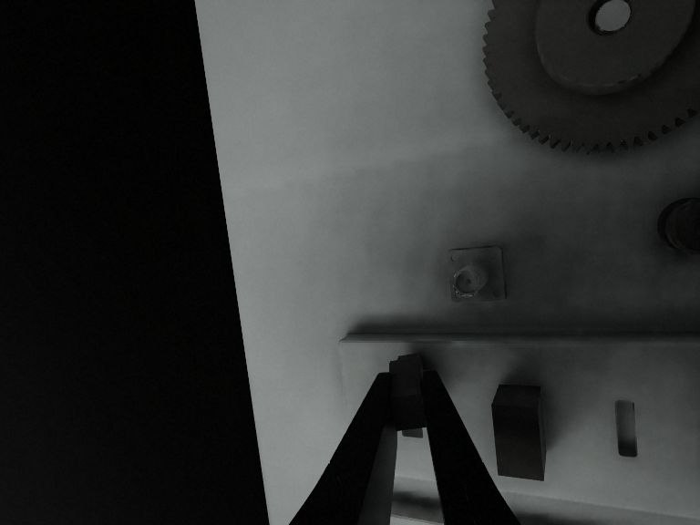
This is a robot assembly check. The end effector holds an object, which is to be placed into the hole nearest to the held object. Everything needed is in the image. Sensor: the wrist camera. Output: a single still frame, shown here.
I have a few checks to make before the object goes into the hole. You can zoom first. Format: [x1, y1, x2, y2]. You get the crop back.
[310, 270, 510, 470]
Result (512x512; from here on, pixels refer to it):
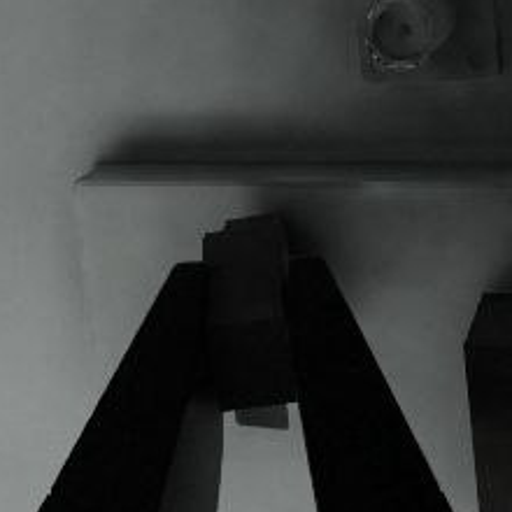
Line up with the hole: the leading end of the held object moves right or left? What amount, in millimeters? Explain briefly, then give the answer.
Leading end at [265, 284], hole at [255, 358]
Gap along the axis ≈ 3.0 mm
Pushed straight in, it lands at [272, 276]
Its miss has a component of 15.8 px right
Scale that way ≈ 7.28 px/mm
Offset = 15.8 / 7.28 = 2.2 mm
=> Left, 2.2 mm
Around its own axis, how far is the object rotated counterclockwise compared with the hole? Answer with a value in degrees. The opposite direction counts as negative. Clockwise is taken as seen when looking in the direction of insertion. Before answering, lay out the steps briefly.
Across its leading end, its midline runs from [240, 288] to [290, 280]
Matched to the hole, that would run from [240, 285] to [291, 283]
So it's rolled about 6° counterclockwise
=> +6
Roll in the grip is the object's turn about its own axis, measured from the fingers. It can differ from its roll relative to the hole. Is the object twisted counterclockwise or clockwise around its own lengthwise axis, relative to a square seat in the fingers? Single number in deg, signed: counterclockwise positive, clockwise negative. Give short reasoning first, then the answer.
Across its leading end, its midline runs from [240, 288] to [290, 280]
Square in the fingers, that would run from [240, 285] to [291, 283]
So it's rolled about 6° counterclockwise
=> +6
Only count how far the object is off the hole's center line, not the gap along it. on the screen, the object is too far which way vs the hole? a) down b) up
b
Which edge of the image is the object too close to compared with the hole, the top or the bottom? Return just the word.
top
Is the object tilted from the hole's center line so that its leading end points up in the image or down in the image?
Down
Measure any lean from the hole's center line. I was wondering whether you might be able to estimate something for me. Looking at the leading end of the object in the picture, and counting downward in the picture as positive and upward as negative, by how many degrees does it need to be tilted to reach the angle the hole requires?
-3°
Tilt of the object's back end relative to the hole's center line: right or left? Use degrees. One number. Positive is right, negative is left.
+14
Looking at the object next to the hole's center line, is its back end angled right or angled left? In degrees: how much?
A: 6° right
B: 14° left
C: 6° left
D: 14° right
D
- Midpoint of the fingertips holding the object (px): [245, 286]
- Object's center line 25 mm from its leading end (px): [252, 362]
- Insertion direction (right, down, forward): [0.43, -0.13, 0.89]
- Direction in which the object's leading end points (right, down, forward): [0.19, -0.09, 0.98]
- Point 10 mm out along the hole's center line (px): [230, 391]
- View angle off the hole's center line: 31°
